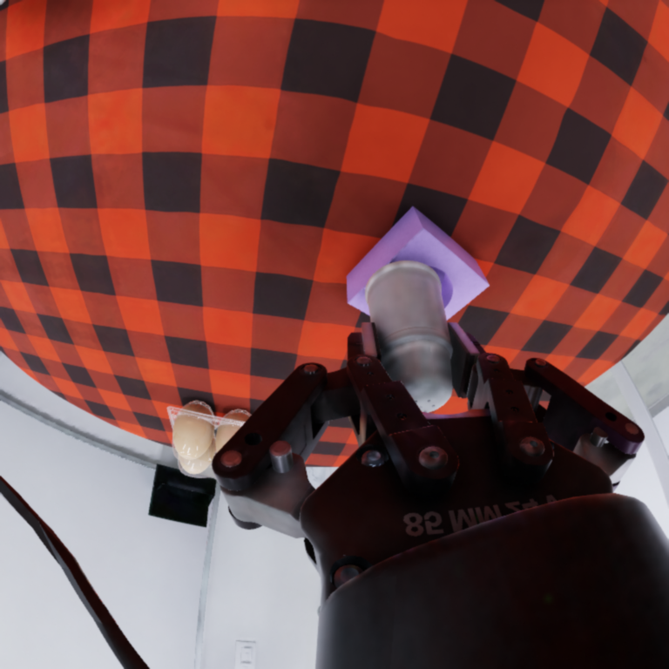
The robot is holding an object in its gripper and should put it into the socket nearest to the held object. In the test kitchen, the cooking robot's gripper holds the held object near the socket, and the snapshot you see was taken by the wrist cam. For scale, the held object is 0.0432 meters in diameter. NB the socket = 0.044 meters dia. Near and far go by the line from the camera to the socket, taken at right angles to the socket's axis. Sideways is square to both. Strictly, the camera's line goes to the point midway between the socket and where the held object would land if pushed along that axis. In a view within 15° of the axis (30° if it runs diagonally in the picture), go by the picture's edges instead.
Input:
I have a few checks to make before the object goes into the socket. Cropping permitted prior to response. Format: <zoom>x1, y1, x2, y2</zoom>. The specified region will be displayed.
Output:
<zoom>240, 180, 530, 470</zoom>
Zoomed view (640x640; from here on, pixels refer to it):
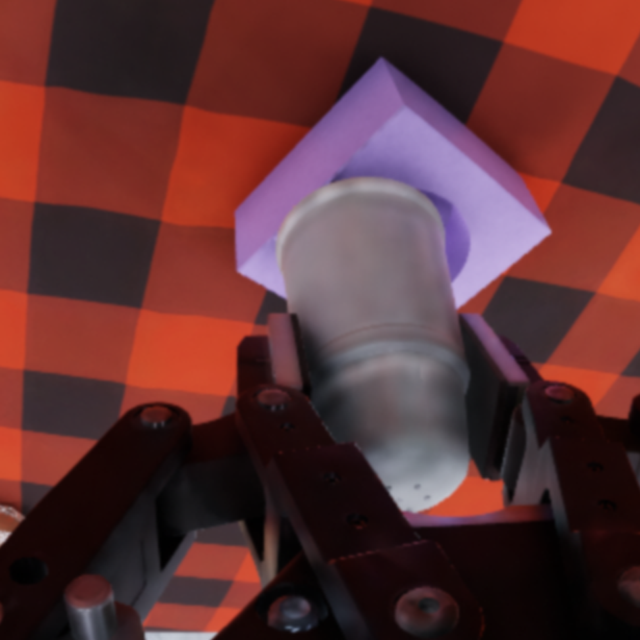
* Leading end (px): [359, 242]
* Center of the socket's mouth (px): [395, 253]
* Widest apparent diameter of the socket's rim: 155 px
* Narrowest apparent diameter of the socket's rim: 119 px
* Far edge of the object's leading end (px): [375, 297]
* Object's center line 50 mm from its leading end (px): [387, 404]
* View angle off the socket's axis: 41 degrees
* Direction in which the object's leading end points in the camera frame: [0.02, -0.76, 0.64]
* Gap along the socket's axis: 11.5 mm
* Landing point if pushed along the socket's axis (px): [353, 215]
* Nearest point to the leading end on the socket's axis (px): [402, 280]
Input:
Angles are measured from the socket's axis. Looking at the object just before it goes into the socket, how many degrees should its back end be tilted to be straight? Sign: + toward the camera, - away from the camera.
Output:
+4°
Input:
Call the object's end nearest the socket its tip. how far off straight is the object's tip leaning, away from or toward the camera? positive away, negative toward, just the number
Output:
-4°
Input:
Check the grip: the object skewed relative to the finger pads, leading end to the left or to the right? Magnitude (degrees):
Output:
0 degrees
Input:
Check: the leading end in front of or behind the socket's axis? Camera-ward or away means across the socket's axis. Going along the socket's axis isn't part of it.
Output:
In front
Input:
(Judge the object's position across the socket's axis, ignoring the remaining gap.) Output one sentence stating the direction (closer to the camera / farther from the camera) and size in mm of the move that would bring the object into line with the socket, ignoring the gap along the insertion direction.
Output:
Move it 16.5 mm farther from the camera.
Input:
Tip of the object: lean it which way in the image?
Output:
Left
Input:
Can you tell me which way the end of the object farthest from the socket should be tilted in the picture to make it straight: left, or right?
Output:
Right
